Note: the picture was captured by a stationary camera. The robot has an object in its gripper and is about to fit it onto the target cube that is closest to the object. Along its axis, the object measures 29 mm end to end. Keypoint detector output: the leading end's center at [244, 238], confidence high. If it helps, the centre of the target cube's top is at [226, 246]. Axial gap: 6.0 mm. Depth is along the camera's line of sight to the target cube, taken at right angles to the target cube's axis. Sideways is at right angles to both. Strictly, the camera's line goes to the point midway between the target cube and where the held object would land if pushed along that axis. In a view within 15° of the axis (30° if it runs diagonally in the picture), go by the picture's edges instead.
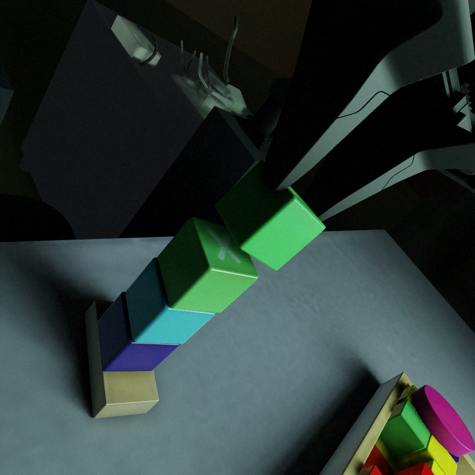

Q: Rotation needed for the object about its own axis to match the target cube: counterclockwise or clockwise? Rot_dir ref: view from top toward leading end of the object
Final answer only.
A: Counterclockwise

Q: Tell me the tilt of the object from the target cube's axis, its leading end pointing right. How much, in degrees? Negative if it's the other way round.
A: -3

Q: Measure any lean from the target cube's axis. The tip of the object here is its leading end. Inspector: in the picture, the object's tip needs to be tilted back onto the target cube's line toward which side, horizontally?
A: Right

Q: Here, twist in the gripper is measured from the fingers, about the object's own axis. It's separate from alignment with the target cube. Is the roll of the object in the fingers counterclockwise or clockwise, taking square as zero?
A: Clockwise

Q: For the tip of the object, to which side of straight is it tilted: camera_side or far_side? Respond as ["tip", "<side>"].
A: ["tip", "camera_side"]

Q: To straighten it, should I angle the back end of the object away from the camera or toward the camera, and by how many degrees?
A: Toward the camera, 15 degrees

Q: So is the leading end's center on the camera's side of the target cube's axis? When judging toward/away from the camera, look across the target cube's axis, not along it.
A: No

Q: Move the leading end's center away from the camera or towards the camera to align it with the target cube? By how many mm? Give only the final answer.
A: Towards, 6.0 mm

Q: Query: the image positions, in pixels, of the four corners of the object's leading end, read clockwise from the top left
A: [212, 204], [249, 230], [276, 272], [238, 248]

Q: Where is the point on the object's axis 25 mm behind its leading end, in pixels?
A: [287, 200]

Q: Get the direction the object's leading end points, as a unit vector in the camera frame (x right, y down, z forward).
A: [-0.72, 0.66, 0.23]

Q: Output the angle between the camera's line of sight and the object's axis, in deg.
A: 78°

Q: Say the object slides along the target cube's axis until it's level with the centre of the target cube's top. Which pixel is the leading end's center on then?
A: [236, 247]

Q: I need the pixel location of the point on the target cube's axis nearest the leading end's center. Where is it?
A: [234, 237]

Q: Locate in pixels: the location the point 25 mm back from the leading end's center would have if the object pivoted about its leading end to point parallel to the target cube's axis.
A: [283, 200]
